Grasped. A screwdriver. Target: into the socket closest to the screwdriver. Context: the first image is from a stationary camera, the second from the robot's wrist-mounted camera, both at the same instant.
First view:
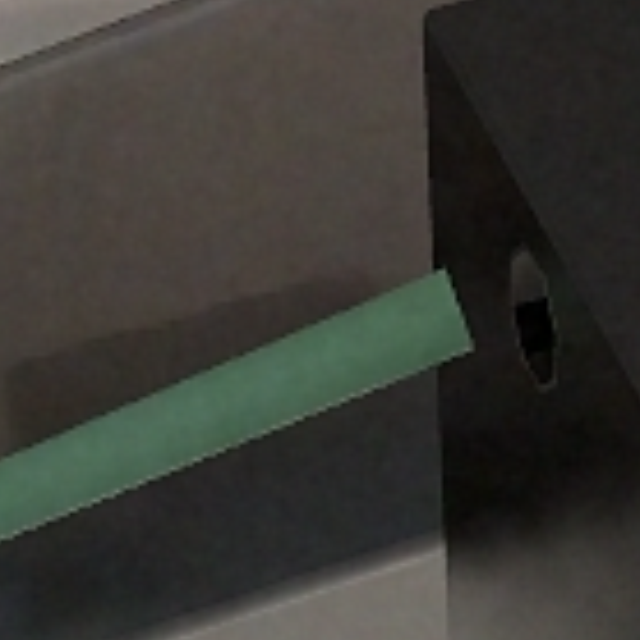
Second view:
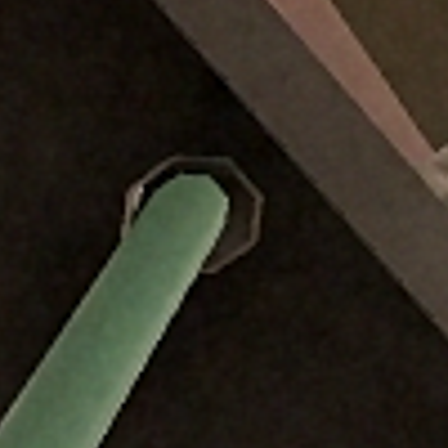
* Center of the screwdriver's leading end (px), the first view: (462, 308)
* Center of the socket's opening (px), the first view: (533, 321)
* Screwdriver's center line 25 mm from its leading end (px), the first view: (57, 475)
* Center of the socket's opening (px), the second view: (191, 216)
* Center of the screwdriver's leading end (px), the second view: (189, 207)
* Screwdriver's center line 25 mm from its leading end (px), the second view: (82, 384)
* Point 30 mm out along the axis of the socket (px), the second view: (155, 379)
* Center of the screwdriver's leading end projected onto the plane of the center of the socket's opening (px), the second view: (193, 192)
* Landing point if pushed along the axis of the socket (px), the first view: (526, 291)
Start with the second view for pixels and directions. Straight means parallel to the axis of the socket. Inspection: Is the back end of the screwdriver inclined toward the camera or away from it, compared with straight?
The back end is inclined 9° away from the camera.
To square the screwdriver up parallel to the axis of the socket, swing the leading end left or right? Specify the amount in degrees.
Left, 8°
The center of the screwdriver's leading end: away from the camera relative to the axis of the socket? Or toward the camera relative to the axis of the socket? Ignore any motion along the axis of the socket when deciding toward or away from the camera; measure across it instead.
Toward
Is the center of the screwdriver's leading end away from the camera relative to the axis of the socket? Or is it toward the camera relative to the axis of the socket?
Toward
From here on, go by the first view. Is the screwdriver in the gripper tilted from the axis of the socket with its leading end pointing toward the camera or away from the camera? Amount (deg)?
Toward, 9°
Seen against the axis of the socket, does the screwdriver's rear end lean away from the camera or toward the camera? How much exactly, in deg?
Away, 9°
